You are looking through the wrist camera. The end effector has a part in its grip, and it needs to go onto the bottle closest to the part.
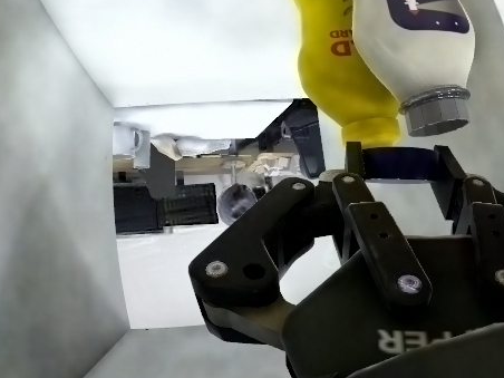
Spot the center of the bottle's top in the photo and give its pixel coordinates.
x=440, y=128
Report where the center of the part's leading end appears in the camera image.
x=398, y=153
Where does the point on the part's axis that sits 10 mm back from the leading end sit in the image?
x=397, y=173
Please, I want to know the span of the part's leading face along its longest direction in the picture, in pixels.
80
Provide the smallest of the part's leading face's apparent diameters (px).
12
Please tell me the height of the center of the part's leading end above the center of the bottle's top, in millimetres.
10
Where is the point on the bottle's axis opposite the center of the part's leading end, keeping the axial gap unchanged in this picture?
x=444, y=146
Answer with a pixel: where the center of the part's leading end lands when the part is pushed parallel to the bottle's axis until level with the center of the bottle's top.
x=394, y=134
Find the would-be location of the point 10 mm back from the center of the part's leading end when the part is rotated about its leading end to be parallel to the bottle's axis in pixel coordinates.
x=401, y=172
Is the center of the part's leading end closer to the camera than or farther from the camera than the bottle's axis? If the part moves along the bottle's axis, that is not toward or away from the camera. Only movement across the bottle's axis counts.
closer
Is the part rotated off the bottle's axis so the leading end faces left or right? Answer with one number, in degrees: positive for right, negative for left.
12
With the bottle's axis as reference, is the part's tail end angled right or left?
left
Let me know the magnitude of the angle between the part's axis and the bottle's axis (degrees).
12
